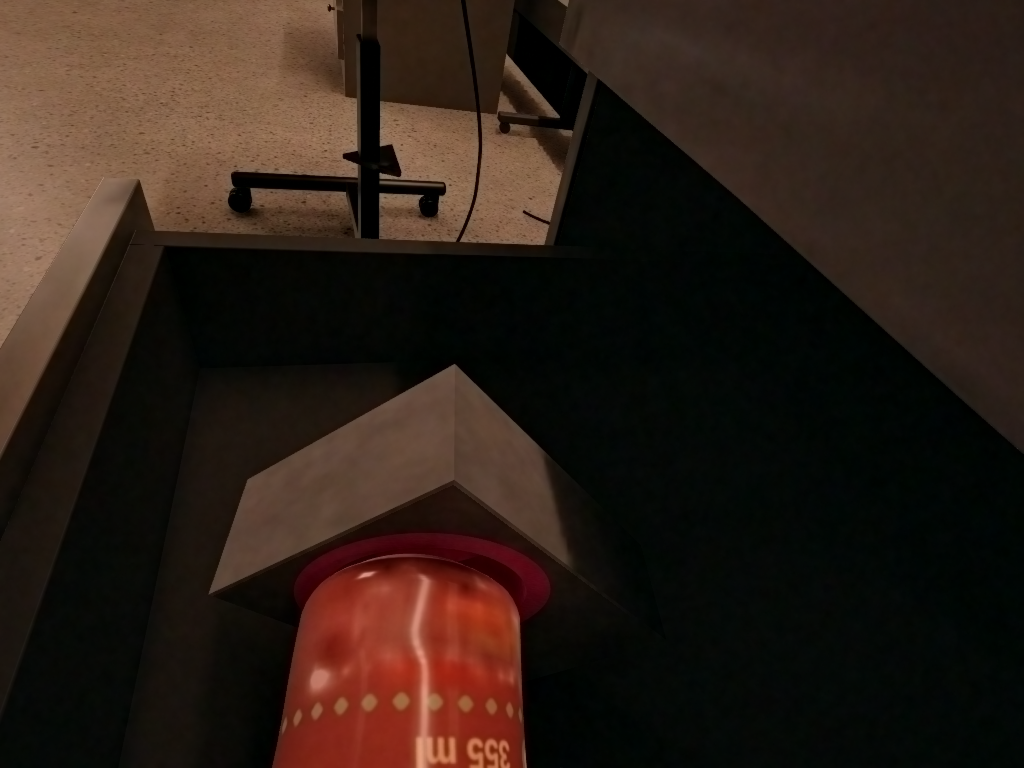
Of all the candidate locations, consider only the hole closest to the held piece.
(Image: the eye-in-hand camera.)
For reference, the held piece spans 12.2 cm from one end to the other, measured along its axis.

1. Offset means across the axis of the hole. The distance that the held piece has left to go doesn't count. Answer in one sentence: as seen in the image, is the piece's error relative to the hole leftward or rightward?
Its error is leftward.
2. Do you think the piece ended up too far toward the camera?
Yes
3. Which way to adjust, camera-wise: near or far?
Far.
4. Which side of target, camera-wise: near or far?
Near.
